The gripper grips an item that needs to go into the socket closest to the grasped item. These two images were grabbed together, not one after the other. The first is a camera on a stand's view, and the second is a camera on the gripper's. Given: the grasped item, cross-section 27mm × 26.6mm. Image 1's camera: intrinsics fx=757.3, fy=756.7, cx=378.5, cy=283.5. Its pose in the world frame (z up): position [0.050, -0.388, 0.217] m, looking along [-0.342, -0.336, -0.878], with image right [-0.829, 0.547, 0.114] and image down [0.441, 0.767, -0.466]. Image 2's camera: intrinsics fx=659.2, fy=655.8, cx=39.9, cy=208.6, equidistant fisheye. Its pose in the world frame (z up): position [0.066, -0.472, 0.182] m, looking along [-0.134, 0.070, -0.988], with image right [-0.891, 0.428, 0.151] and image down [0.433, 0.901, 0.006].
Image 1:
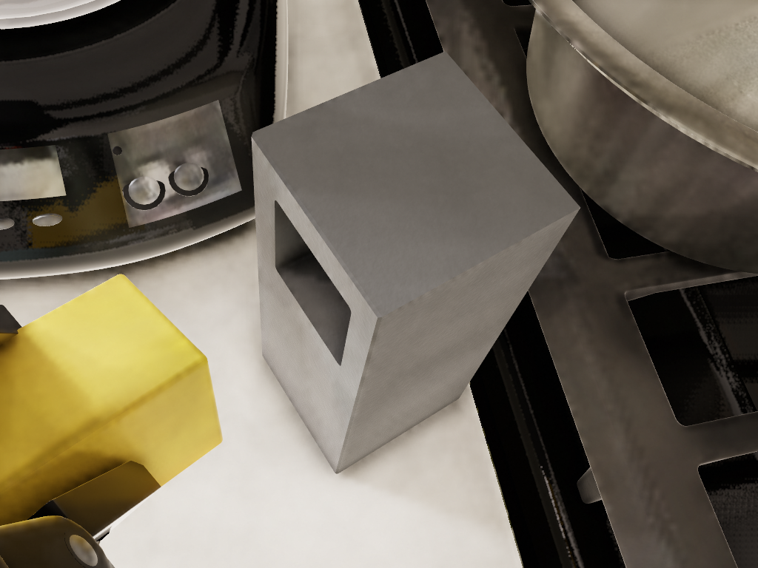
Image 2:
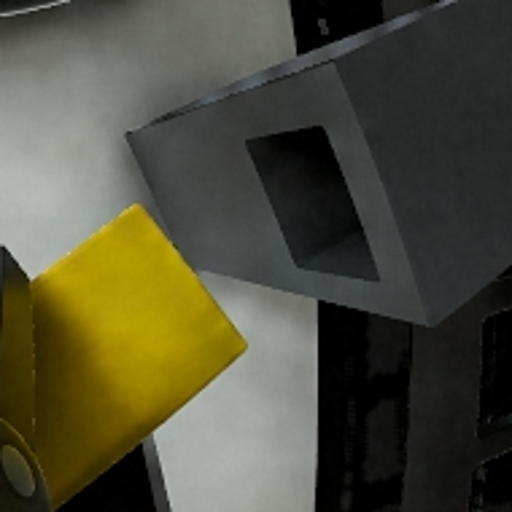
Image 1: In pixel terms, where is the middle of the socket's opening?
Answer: (309,287)

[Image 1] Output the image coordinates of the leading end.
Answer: (175,358)

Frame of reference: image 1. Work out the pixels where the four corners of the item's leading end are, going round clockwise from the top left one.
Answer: (121,269), (209,356), (226,442), (147,359)

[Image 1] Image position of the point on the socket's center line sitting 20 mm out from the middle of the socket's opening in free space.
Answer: (218,333)

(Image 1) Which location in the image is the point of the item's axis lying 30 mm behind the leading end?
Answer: (21,456)

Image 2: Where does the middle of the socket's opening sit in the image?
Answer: (308,205)

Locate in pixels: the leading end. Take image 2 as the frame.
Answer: (168,287)

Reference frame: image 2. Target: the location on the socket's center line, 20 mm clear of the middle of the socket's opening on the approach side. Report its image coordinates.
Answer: (214,258)

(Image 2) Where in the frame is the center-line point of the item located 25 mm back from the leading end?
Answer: (44,384)

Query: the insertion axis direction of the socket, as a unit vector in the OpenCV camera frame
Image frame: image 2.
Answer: [0.89, -0.43, 0.13]

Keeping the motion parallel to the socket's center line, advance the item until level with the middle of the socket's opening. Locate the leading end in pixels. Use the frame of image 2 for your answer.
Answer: (310,208)

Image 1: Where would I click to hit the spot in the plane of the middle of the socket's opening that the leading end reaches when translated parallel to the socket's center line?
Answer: (310,288)

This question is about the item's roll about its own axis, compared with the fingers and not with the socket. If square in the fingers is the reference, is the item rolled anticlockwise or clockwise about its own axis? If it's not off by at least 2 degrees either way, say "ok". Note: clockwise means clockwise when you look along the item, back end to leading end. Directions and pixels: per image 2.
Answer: Anticlockwise

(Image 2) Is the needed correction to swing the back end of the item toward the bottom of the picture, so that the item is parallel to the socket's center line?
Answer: No

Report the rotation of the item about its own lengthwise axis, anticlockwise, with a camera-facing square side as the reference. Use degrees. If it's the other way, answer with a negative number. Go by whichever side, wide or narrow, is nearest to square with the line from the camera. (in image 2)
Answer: -5

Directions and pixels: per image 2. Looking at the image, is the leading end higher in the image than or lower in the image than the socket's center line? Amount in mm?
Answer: Lower, 1 mm

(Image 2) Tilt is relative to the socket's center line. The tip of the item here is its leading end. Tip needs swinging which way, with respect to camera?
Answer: Toward the camera.

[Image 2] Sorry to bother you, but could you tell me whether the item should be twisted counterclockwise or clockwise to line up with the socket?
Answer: Clockwise
